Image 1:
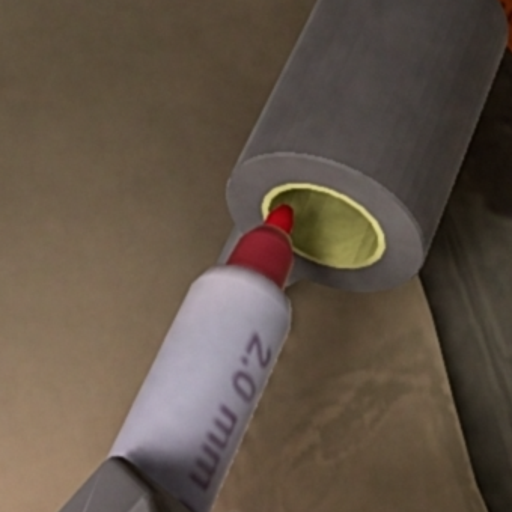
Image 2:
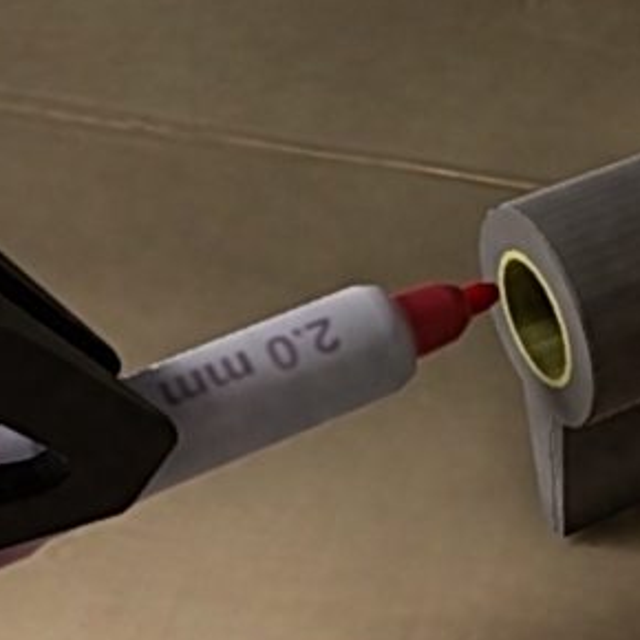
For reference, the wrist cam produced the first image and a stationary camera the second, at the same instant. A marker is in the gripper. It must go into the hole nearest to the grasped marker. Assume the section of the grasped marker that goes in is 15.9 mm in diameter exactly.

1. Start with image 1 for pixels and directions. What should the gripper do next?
Shift the marker 6.4 mm right and 3.4 mm away from the camera. Then push it straight in.
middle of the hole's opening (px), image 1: [322, 227]
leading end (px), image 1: [287, 206]
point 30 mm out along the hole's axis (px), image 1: [254, 382]
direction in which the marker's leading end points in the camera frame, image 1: [0.39, -0.73, 0.56]
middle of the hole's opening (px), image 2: [534, 319]
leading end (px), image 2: [499, 289]
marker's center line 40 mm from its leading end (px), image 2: [240, 395]
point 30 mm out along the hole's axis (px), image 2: [340, 395]
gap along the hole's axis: 1.6 mm
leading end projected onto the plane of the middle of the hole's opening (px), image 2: [509, 285]
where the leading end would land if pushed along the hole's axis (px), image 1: [290, 199]

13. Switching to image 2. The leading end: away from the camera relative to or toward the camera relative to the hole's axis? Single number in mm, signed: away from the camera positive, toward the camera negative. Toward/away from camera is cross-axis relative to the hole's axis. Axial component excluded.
4.4
